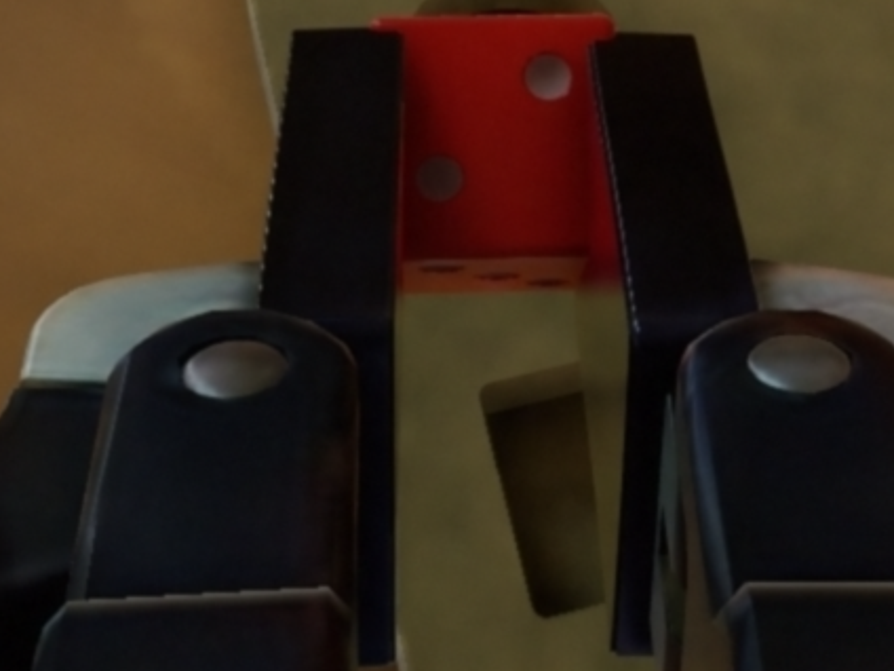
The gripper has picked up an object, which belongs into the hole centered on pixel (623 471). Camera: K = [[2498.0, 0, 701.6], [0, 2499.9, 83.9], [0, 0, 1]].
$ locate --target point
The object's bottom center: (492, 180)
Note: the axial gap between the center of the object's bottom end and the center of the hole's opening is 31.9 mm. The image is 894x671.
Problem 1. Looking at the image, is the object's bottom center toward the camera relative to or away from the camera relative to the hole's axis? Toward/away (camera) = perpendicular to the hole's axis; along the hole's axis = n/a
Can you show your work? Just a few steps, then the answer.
Bottom at (492, 180), hole at (623, 471)
Gap along the axis ≈ 31.9 mm
Pushed straight in, it lands at (482, 321)
Its miss has a component of 126.3 px away from the camera
Scale that way ≈ 12.28 px/mm
Offset = 126.3 / 12.28 = 10.3 mm
Answer: Away
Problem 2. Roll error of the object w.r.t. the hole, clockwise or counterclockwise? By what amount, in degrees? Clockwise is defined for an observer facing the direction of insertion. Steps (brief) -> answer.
Across its bottom, its midline runs from (377, 183) to (605, 178)
Matched to the hole, that would run from (380, 207) to (602, 154)
So it's rolled about 13° clockwise
Answer: Clockwise, 13°
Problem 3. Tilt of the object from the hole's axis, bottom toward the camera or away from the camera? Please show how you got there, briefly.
If it were straight, the object would be seen about 21° from end-on
It's seen about 11° from end-on
Its upper end leans 21 - 11 = 10° toward the camera, so its bottom points away from the camera
Answer: Away
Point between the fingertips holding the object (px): (492, 172)
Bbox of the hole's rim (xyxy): [475, 330, 773, 621]
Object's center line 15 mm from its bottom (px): (494, 135)
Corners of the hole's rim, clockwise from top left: (475, 386), (707, 330), (773, 558), (535, 621)
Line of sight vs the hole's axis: 15°
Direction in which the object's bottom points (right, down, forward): [-0.09, 0.23, 0.97]
